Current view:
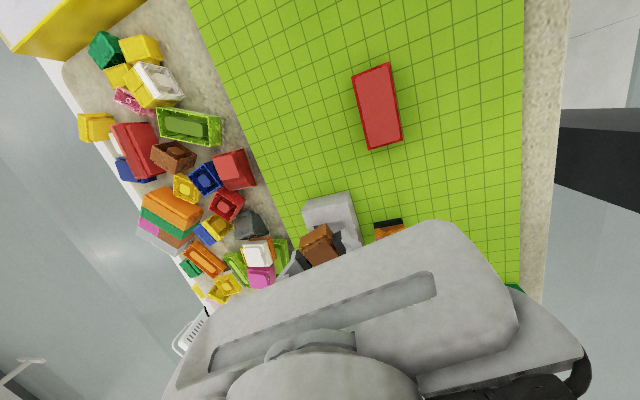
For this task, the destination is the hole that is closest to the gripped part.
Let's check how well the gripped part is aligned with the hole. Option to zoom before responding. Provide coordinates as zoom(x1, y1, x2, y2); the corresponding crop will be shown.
zoom(270, 180, 380, 290)
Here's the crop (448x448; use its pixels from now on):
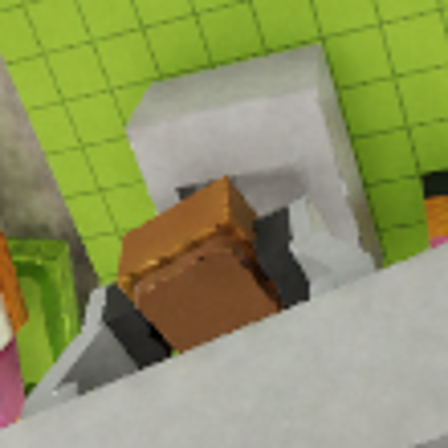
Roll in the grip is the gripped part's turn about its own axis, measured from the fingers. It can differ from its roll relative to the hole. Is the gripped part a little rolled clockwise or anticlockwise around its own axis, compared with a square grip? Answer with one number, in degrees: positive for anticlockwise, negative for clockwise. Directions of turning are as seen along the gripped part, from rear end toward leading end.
5.7
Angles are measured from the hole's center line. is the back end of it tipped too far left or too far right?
right
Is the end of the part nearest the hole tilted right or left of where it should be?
left
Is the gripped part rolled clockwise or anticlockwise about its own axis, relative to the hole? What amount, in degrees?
anticlockwise, 15.7 degrees
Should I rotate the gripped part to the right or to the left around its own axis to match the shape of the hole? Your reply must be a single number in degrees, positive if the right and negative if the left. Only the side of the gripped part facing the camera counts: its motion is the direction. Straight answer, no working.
15.7
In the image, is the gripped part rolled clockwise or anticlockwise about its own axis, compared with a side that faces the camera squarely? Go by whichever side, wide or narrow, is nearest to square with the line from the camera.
anticlockwise
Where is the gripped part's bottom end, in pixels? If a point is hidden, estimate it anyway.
(208, 248)
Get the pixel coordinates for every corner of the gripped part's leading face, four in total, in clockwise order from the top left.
(121, 235), (226, 174), (294, 261), (192, 317)
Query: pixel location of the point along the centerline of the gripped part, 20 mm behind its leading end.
(210, 300)
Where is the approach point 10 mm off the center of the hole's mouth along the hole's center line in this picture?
(248, 251)
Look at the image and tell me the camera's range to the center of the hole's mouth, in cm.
22.2 cm
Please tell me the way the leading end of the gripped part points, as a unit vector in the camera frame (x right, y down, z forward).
[-0.01, -0.41, 0.91]
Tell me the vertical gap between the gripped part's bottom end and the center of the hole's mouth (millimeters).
14 mm
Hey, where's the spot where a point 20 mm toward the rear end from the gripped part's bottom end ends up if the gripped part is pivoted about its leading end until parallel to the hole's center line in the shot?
(193, 298)
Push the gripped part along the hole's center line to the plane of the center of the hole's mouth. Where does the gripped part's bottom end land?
(217, 220)
